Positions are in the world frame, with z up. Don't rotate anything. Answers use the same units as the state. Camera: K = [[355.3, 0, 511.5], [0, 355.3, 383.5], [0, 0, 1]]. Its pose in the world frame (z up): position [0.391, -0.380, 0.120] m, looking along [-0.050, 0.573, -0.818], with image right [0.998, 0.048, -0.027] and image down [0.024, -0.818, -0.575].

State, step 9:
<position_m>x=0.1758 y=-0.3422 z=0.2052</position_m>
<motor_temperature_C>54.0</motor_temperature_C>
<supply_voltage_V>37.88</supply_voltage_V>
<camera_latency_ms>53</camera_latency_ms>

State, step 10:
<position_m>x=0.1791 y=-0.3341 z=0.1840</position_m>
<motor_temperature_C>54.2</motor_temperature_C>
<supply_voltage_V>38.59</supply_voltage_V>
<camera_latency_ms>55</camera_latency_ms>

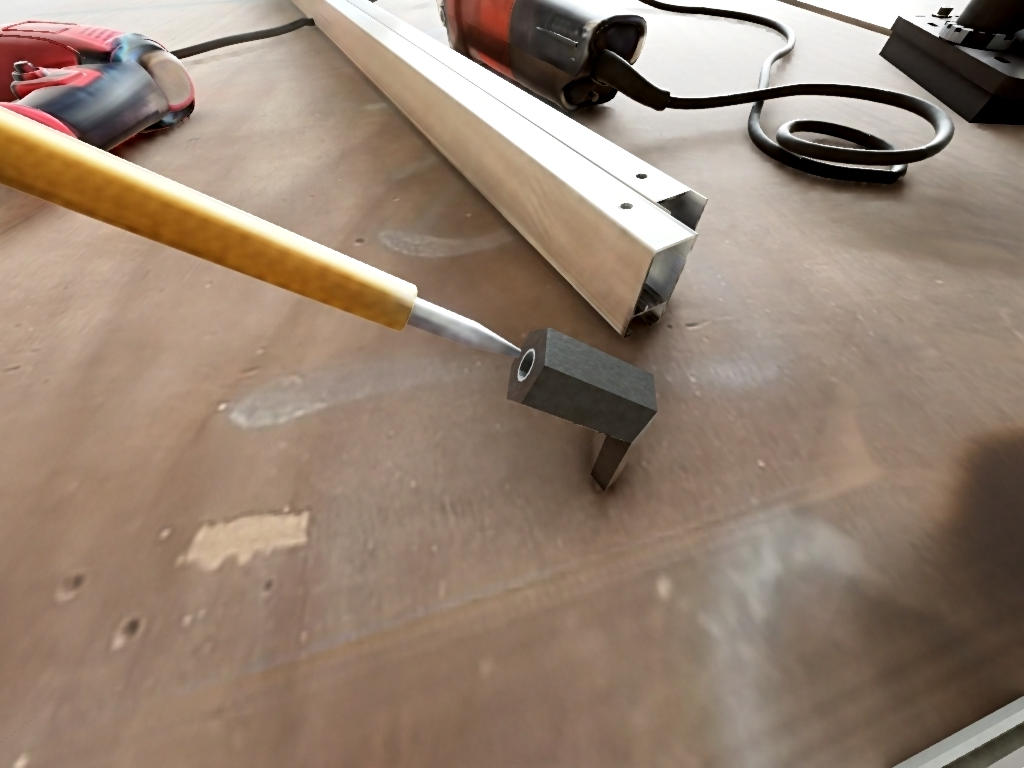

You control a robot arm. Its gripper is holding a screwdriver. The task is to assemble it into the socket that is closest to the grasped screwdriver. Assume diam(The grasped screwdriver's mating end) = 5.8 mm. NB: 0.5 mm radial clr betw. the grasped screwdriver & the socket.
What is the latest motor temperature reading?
54.2 C
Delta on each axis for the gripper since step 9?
x=0.0033 y=0.0081 z=-0.0212
